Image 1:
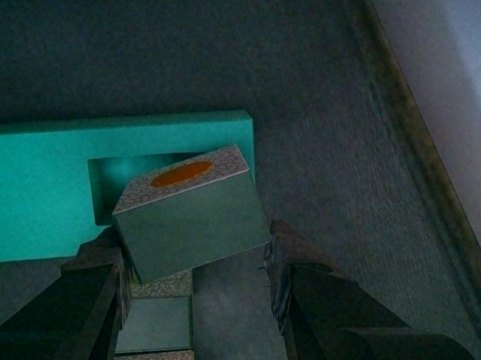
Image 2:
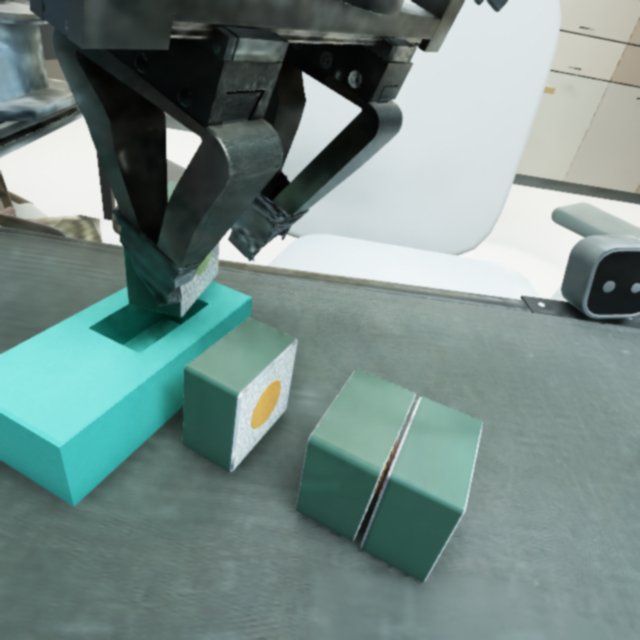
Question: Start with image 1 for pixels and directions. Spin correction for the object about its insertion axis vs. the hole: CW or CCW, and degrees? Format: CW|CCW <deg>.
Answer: CW 15

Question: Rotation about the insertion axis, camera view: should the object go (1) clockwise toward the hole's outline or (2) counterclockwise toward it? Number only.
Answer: 1

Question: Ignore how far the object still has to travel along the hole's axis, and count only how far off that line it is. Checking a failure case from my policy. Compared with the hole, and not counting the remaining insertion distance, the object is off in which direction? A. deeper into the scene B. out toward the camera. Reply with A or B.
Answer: B

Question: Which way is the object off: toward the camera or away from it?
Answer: Toward the camera, 3 mm.

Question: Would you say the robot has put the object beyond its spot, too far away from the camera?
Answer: No

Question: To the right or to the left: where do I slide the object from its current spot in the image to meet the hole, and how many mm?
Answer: To the left, 14 mm

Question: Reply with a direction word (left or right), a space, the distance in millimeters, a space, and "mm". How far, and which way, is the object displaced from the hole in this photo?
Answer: right 14 mm
